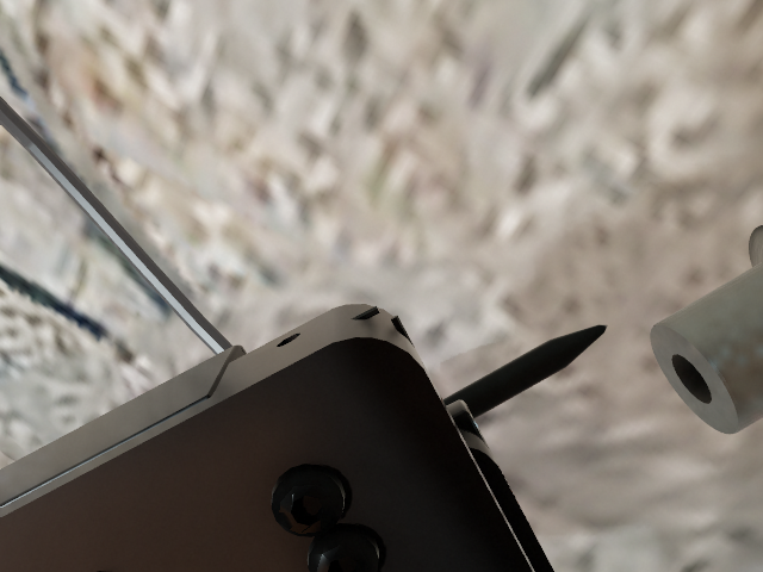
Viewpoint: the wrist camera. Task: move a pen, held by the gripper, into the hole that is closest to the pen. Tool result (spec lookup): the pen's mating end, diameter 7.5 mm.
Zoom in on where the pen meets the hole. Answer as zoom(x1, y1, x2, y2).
zoom(440, 180, 750, 490)
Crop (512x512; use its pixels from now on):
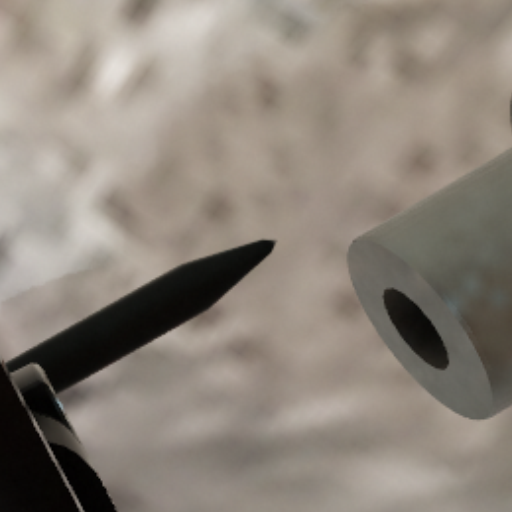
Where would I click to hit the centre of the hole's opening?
(415, 328)
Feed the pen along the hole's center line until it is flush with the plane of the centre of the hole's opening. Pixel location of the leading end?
(313, 219)
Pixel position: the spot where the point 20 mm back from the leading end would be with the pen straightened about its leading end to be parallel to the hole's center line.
(158, 308)
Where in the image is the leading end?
(277, 239)
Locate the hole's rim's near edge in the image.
(431, 322)
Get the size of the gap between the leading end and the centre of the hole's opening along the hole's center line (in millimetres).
6
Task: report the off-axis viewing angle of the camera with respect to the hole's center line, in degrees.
70
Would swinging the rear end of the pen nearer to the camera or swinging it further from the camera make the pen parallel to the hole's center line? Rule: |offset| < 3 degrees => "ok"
ok
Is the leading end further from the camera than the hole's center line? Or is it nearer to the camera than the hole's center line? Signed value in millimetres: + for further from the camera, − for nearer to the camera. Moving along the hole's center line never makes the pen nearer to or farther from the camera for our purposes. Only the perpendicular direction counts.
8
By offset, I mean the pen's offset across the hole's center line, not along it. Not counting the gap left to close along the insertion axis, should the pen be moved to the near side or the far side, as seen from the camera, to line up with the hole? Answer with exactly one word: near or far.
near
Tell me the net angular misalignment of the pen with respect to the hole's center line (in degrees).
1
